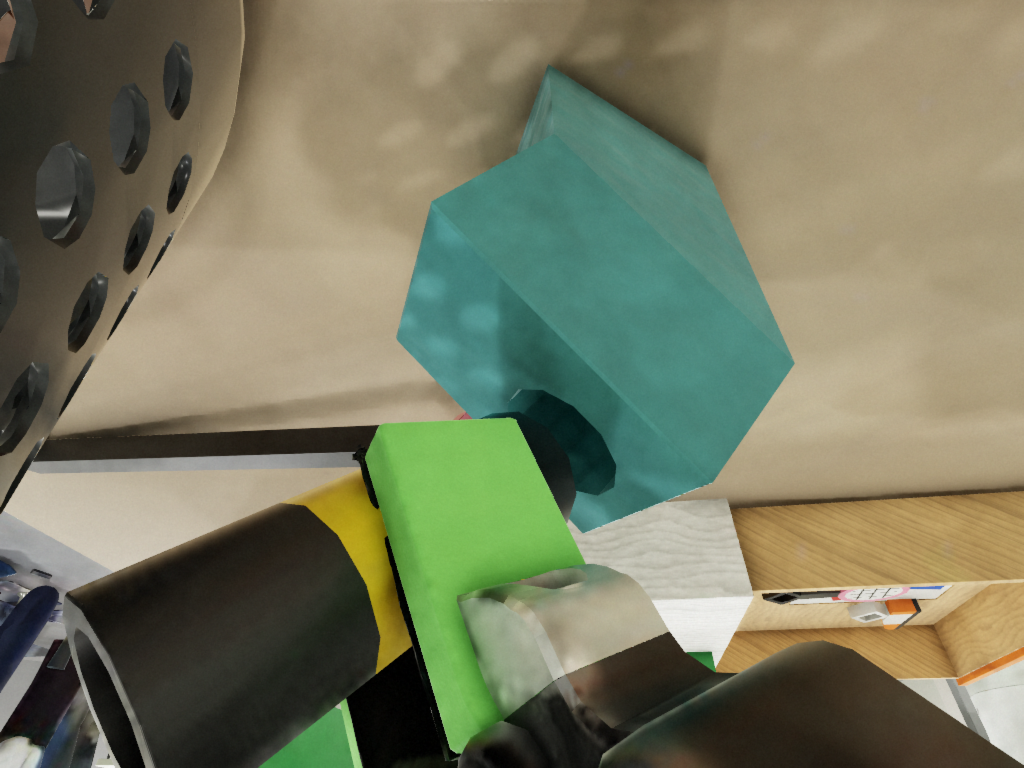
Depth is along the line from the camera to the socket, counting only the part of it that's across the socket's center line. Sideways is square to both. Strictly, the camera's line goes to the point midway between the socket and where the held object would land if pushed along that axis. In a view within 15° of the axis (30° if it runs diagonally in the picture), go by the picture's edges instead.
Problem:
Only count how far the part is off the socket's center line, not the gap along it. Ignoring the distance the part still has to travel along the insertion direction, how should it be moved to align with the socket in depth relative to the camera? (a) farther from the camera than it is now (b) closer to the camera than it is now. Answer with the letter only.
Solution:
b

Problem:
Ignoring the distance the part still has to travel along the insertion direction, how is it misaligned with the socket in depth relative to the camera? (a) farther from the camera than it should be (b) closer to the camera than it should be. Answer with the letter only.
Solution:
a

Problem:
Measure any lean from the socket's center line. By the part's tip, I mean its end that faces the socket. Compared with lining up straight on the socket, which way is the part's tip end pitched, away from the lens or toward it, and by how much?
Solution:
Away from the lens, 22°

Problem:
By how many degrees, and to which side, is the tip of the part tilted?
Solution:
10° to the right

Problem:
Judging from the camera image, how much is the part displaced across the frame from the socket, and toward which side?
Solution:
1.3 mm toward the left

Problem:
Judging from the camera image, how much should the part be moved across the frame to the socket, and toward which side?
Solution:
1.3 mm toward the right
